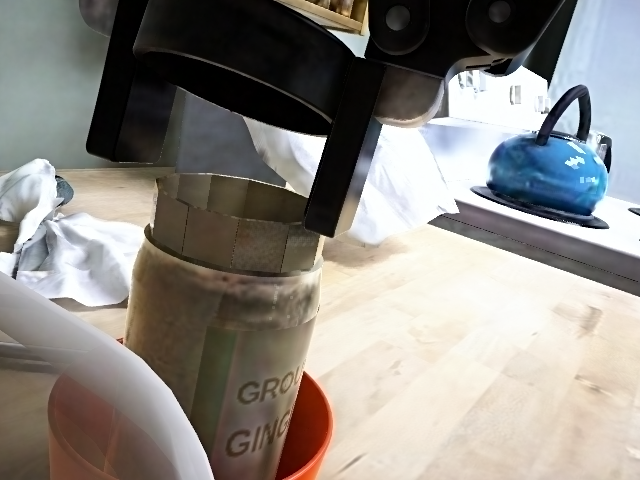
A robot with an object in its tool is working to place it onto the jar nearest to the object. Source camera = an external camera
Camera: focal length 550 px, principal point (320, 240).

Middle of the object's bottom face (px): (239, 100)
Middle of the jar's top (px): (244, 195)
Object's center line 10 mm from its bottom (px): (254, 57)
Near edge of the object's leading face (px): (245, 79)
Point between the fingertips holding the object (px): (218, 202)
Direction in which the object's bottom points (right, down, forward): [-0.32, 0.95, 0.03]
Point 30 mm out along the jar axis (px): (267, 70)
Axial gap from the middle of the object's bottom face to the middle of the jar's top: 22.5 mm
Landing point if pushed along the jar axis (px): (223, 195)
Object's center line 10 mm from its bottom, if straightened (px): (247, 54)
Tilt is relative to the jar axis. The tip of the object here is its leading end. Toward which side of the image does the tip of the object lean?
Left
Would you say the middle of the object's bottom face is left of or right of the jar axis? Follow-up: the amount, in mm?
5.0 mm left
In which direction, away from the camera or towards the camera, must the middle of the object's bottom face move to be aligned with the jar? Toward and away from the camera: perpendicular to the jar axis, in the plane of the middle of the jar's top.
Away
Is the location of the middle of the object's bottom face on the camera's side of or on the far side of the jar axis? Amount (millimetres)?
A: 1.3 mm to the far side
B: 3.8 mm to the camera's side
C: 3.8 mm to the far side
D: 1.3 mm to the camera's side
B
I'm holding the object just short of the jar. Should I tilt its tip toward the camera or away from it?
Away from the camera.
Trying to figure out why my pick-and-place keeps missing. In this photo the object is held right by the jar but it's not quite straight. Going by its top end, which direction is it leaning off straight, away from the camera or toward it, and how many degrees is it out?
Away from the camera, 14°
